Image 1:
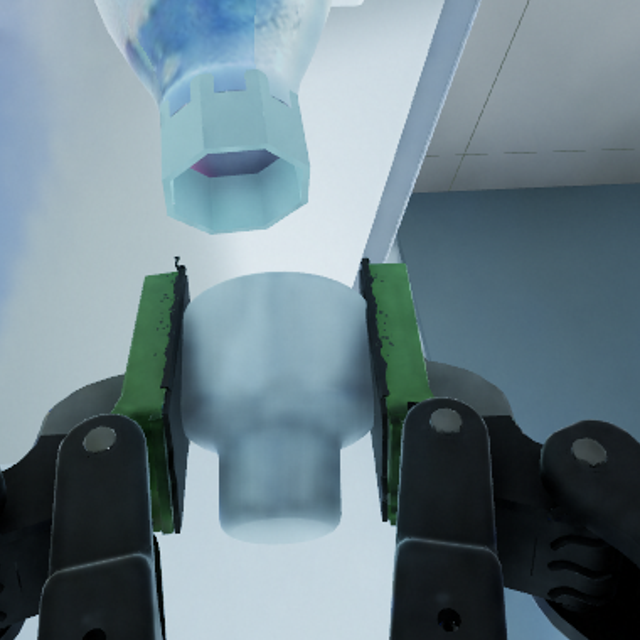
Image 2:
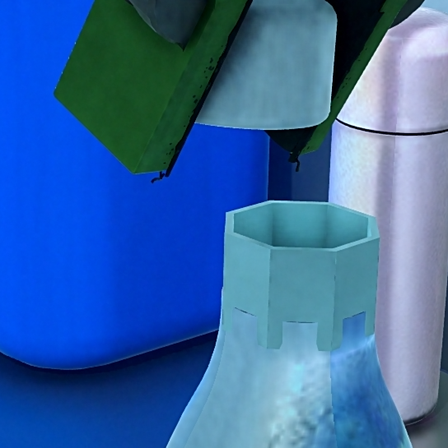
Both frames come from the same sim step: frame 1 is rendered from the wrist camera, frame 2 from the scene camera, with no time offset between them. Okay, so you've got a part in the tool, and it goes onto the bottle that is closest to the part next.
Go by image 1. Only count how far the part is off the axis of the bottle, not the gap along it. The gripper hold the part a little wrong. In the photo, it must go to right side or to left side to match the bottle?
Left side

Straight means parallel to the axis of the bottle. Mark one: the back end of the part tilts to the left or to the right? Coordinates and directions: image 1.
left

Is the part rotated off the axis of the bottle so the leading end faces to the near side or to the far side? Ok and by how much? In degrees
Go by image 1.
near side, 1 degree

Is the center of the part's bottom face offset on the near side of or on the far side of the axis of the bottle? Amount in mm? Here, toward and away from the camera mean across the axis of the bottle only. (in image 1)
far side, 13.6 mm

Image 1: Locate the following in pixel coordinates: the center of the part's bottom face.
(277, 314)

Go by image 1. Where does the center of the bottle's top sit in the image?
(237, 192)

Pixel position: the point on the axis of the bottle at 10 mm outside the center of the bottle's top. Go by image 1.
(242, 237)

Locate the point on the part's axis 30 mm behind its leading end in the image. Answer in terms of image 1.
(280, 489)

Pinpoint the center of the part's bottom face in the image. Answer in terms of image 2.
(231, 111)

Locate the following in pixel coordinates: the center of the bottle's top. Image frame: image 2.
(302, 224)

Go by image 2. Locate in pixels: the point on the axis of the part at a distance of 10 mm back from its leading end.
(235, 55)

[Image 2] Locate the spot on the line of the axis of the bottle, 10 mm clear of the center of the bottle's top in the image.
(304, 170)

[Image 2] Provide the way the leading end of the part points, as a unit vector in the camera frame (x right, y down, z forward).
[-0.10, 0.96, 0.26]

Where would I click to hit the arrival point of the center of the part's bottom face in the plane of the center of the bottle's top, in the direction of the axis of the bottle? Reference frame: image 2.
(228, 211)

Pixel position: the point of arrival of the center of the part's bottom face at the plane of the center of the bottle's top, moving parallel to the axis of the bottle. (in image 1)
(266, 229)

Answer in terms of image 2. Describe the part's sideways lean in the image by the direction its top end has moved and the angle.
Right, 3°

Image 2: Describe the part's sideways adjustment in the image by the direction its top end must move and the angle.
Left, 3°

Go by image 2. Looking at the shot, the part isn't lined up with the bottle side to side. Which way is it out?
Left

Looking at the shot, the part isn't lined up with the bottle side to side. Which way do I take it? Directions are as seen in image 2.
Right
